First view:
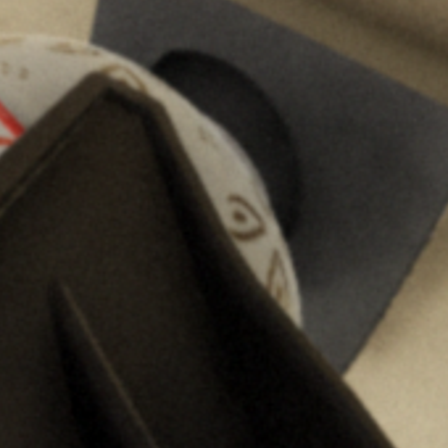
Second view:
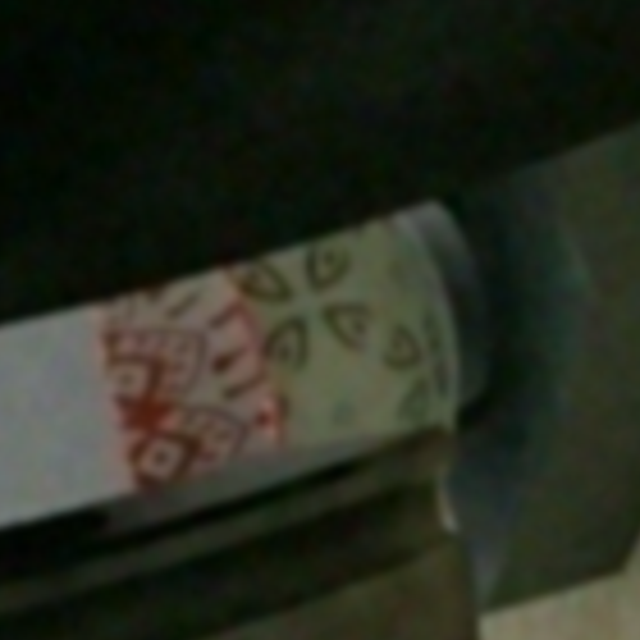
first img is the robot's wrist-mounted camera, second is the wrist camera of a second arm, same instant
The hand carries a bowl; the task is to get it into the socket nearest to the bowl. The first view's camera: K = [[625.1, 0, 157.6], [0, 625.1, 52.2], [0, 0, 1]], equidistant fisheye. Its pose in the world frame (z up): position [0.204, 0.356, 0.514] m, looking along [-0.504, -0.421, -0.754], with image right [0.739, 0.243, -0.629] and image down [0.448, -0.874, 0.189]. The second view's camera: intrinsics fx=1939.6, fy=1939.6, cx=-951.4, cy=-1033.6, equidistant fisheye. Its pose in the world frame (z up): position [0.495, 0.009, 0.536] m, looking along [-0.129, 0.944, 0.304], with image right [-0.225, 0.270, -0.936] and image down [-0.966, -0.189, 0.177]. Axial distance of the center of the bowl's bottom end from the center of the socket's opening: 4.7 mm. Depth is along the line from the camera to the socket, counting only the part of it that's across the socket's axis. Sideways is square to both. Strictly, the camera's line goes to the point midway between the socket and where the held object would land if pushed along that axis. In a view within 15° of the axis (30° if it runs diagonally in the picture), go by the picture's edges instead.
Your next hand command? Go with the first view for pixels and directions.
Swing the bowl's rear end 4 degrees toward the top of the picture and 10 degrees to the near side, pivoting on its leading end. Move the bowl 5.3 mm toward the top of the picture. Then slide it straight in.
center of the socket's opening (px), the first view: [193, 167]
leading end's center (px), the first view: [194, 191]
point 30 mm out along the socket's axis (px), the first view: [112, 211]
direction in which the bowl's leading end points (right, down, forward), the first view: [0.69, -0.33, 0.64]
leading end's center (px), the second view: [439, 296]
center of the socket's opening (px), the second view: [453, 297]
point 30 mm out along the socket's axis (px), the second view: [318, 331]
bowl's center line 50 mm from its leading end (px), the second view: [219, 389]
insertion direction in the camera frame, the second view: [0.94, -0.18, -0.30]
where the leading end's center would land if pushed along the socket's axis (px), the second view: [460, 291]
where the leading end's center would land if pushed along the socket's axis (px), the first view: [205, 185]
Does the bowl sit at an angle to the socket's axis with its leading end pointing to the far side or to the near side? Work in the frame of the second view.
far side
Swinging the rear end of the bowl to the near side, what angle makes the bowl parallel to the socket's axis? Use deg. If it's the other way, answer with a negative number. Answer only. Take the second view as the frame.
-5
